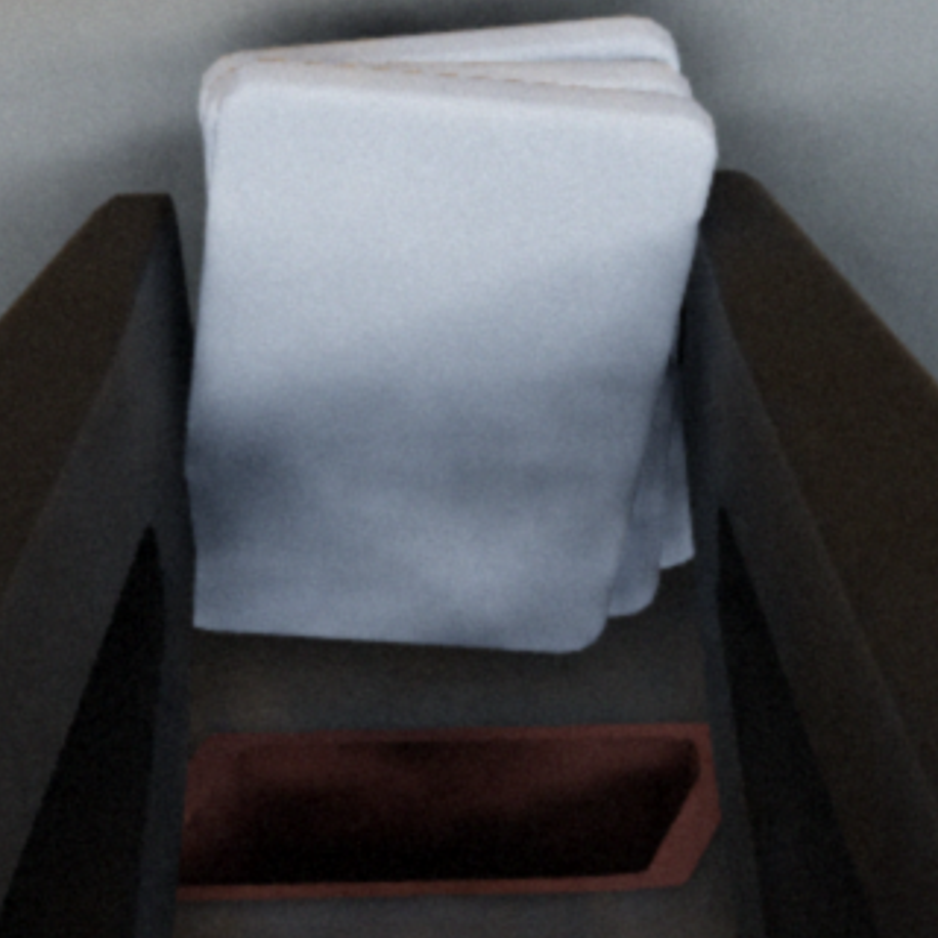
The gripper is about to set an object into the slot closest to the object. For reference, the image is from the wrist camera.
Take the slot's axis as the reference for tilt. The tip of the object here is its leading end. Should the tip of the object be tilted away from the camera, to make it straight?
Yes
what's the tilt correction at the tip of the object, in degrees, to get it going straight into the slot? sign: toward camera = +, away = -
-6°
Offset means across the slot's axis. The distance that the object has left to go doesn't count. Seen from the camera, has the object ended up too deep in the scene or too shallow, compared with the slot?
Too deep
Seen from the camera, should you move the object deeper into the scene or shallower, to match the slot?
Shallower
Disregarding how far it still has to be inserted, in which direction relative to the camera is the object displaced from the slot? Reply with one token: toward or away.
away
